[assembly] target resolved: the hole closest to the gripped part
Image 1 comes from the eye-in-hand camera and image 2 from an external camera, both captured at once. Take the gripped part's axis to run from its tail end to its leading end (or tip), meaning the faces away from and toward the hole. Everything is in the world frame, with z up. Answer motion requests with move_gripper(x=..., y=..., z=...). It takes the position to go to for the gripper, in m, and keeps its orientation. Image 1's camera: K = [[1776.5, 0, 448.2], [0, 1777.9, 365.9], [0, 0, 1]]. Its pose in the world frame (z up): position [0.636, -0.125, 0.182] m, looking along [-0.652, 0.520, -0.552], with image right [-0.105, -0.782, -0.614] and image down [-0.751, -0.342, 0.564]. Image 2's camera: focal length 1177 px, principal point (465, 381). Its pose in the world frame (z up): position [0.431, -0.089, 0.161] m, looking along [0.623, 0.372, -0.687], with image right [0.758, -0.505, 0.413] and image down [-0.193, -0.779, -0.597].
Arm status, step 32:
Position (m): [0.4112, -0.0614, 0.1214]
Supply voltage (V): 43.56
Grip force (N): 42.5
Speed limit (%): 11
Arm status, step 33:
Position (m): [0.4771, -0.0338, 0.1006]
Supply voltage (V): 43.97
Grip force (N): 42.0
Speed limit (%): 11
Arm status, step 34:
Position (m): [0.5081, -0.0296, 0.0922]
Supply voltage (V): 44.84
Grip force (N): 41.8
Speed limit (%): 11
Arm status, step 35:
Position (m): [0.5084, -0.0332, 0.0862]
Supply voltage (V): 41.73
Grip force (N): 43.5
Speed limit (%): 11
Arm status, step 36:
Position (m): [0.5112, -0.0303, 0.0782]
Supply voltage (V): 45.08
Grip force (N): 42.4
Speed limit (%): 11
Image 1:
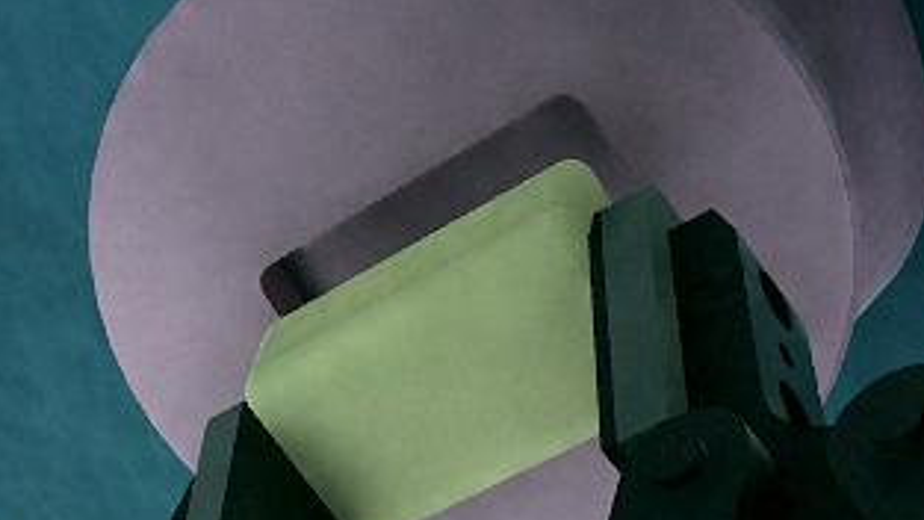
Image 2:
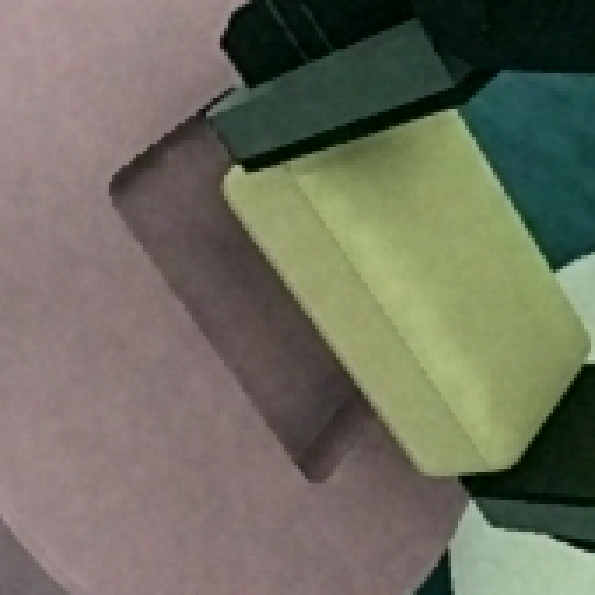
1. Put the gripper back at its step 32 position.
move_gripper(x=0.4112, y=-0.0614, z=0.1214)

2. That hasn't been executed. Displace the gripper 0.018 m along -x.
move_gripper(x=0.4932, y=-0.0303, z=0.0782)
